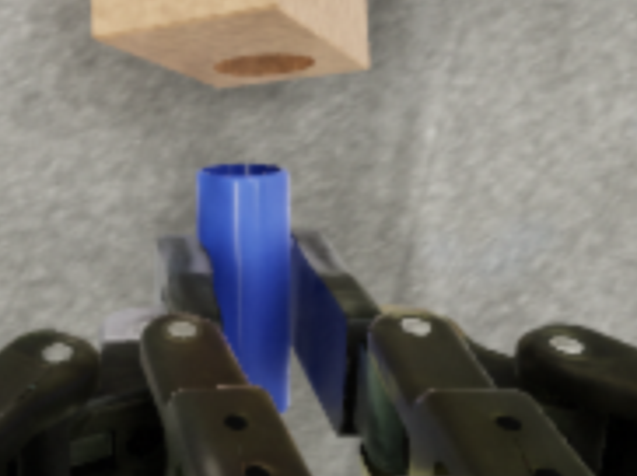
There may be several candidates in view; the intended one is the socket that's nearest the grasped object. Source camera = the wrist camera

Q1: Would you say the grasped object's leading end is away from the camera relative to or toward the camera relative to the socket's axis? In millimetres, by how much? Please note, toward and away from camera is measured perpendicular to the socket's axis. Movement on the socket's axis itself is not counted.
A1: Can't tell exactly from this view: probably between 5.0 mm toward and 9.0 mm away. A closer look or another angle would help.
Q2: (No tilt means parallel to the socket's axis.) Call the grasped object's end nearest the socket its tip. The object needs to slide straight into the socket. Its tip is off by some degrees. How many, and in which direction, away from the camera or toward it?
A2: 14 degrees, toward the camera.
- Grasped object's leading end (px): [241, 169]
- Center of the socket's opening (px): [263, 65]
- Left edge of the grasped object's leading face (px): [196, 169]
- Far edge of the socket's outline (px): [262, 75]
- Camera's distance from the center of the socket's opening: 17.3 cm
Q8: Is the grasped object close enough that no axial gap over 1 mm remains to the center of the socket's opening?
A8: No
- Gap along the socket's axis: 20.4 mm
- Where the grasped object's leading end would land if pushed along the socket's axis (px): [237, 64]
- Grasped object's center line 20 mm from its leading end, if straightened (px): [245, 276]
